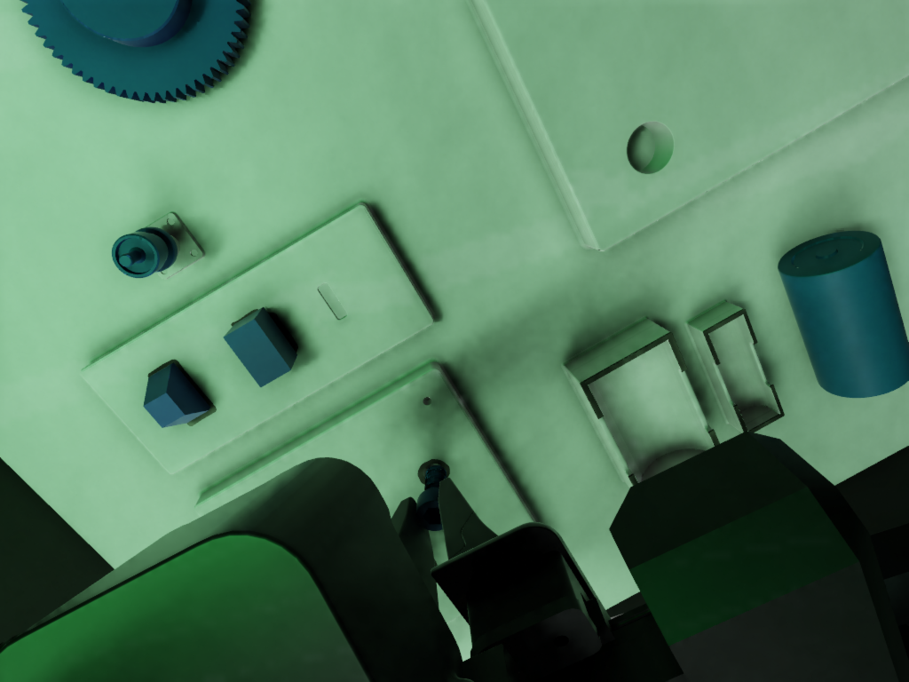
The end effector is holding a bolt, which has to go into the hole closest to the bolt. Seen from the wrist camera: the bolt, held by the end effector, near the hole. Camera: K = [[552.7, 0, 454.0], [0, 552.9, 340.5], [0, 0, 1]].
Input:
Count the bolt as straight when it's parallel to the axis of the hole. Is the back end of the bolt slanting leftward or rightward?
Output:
It slants leftward.
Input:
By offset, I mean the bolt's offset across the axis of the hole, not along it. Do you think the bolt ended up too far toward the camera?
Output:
Yes
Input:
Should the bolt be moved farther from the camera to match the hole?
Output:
Yes
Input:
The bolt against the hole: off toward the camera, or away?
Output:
toward the camera
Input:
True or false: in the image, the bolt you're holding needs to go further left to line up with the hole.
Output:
True
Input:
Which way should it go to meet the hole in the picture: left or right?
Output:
Left
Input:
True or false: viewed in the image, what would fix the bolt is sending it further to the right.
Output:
False
